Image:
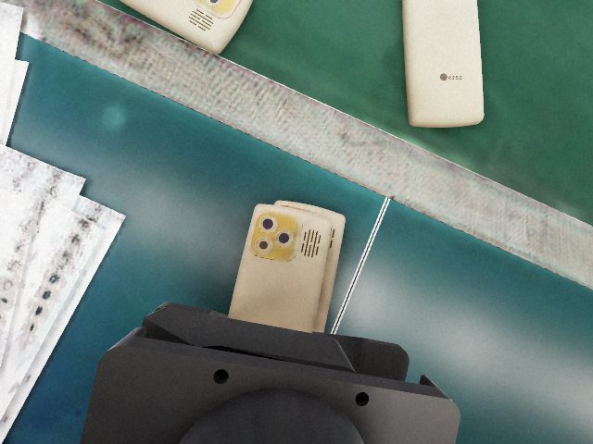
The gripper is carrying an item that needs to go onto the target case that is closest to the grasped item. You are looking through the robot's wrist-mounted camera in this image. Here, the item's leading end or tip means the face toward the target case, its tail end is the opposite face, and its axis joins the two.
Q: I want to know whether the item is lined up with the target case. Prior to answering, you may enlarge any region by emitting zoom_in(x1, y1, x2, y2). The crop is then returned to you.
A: zoom_in(150, 104, 490, 444)
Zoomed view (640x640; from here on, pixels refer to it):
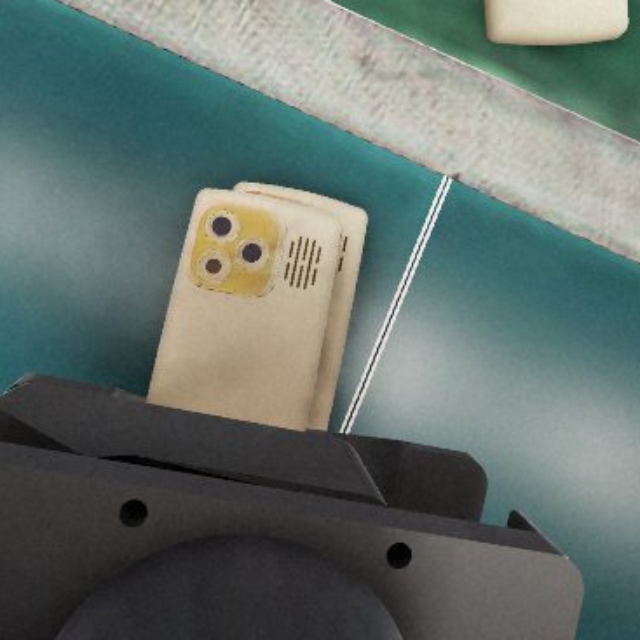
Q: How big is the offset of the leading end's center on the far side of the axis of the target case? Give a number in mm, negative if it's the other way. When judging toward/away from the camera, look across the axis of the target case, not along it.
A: 5.3
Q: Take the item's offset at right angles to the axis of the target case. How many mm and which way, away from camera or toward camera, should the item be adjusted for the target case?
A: 5.3 mm toward the camera.
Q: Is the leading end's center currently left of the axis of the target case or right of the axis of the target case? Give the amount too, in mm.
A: 10.3 mm left
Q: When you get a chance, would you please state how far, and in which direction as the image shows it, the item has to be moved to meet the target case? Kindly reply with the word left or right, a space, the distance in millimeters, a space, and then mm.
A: right 10.3 mm
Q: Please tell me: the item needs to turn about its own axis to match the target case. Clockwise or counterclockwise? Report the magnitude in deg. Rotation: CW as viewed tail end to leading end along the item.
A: 0°
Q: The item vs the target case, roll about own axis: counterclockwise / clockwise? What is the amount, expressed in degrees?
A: 0°
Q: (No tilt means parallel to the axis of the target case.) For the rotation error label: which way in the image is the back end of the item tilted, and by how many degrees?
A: Right, 4°
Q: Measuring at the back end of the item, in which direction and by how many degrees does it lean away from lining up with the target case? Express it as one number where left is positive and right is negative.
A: -4°
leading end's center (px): [232, 390]
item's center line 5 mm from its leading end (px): [232, 394]
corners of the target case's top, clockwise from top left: [234, 185], [361, 210], [292, 565], [161, 541]
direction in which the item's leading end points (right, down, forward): [-0.11, 0.02, 0.99]
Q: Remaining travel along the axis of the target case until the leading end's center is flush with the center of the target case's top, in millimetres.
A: Can't tell exactly from nearly end-on: about 0 to 12 mm. A look from the side would settle it.
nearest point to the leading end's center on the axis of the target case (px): [262, 376]
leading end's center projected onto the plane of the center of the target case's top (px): [232, 387]
